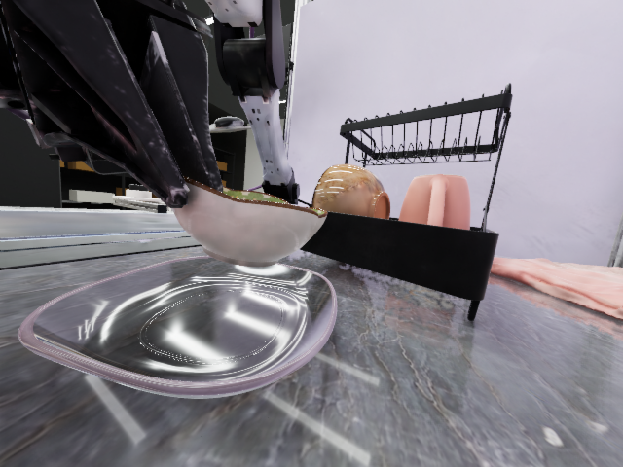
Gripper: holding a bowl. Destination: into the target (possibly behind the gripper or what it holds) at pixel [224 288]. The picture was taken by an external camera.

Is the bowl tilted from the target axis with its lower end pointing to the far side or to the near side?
Far side

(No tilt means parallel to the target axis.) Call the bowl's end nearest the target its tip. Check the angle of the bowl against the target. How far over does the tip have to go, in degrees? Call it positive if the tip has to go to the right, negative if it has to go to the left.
+8°

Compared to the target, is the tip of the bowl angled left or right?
Left.

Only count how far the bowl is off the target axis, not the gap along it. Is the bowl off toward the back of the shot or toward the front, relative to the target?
Toward the back

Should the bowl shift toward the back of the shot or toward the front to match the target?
Toward the front
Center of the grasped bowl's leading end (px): (242, 252)
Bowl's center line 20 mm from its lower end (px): (249, 224)
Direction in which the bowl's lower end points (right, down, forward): [-0.26, 0.95, 0.15]
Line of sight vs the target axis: 67 degrees
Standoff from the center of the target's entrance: 20.8 mm
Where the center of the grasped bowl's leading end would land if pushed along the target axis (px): (241, 281)
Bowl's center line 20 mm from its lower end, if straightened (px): (244, 223)
